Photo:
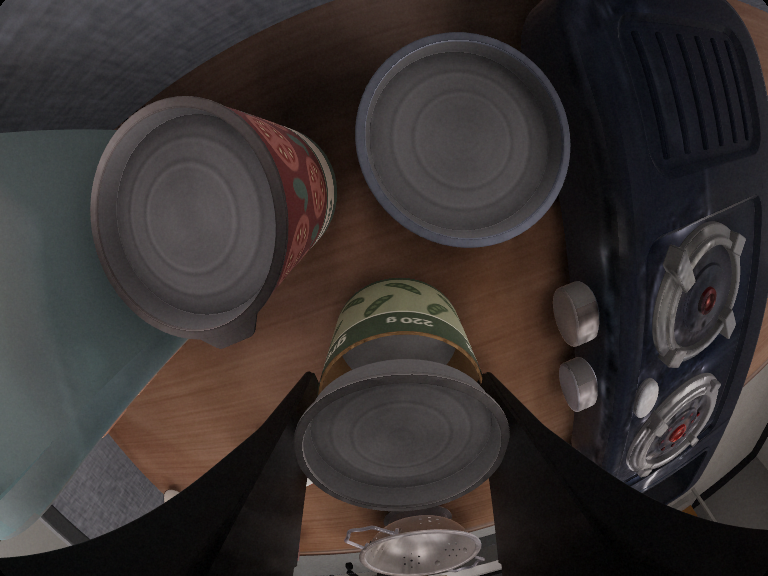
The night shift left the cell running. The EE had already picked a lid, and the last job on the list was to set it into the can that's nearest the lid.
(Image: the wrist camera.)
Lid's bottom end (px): [401, 433]
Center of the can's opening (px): [402, 404]
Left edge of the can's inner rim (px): [321, 408]
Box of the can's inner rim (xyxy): [321, 334, 480, 455]
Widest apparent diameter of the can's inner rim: 160 px
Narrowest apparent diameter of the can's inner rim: 118 px
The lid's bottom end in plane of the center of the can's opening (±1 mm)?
No
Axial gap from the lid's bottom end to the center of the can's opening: 20 mm
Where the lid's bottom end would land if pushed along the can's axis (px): [399, 394]
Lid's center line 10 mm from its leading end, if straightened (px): [403, 457]
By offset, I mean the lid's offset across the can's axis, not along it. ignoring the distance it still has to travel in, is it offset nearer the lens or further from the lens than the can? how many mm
nearer the lens, 5 mm
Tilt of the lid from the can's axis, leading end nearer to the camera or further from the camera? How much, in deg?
Nearer, 0.2°
